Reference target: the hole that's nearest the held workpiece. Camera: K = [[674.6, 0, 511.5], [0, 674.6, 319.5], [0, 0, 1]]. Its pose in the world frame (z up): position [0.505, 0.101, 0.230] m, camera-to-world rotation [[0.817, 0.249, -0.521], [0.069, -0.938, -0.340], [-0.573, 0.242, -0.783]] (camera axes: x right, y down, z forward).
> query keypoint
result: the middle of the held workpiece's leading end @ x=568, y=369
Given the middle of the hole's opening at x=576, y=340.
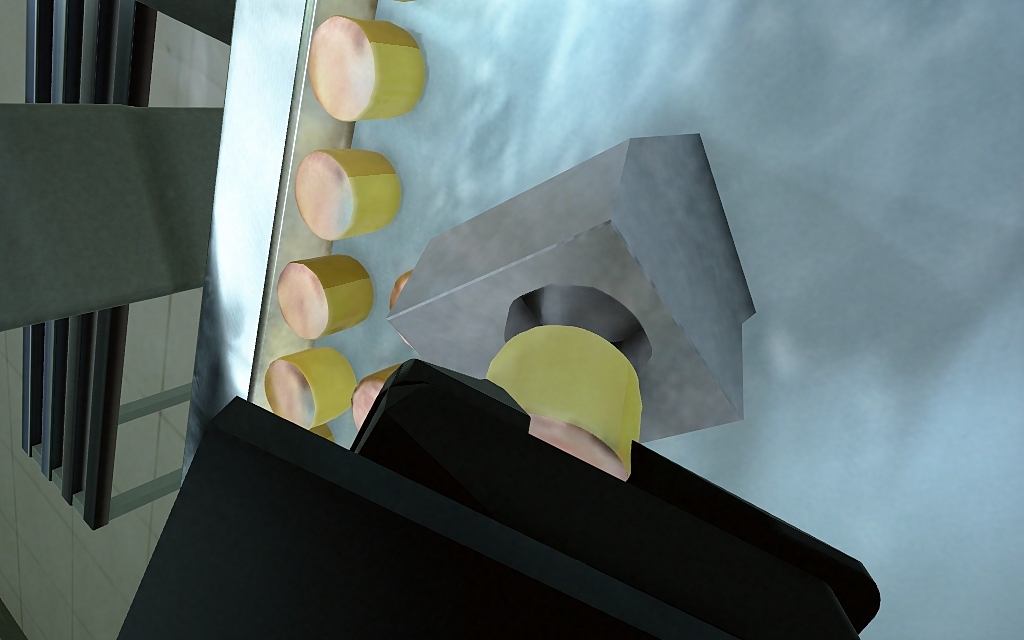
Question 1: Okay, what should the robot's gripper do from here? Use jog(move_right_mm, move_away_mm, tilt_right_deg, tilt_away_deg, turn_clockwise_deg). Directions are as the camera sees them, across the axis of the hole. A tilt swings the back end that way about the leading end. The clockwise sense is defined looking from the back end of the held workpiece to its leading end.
jog(0.1, -0.4, 0, 1, 0)

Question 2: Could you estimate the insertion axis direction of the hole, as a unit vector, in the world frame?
[-0.35, 0.39, -0.85]

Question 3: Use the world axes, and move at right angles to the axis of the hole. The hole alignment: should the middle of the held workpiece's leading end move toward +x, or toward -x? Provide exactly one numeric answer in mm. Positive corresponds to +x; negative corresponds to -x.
0.2

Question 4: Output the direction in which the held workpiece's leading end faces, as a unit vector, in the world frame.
[-0.35, 0.38, -0.86]
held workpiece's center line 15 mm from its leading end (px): x=557, y=413
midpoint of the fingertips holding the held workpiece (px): x=540, y=427
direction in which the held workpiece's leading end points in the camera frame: [0.24, -0.65, 0.73]

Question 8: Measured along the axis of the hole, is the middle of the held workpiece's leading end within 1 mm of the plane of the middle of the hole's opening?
no
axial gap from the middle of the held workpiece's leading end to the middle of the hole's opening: 10.9 mm
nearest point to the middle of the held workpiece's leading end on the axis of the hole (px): x=569, y=368
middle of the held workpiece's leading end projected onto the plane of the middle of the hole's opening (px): x=575, y=341
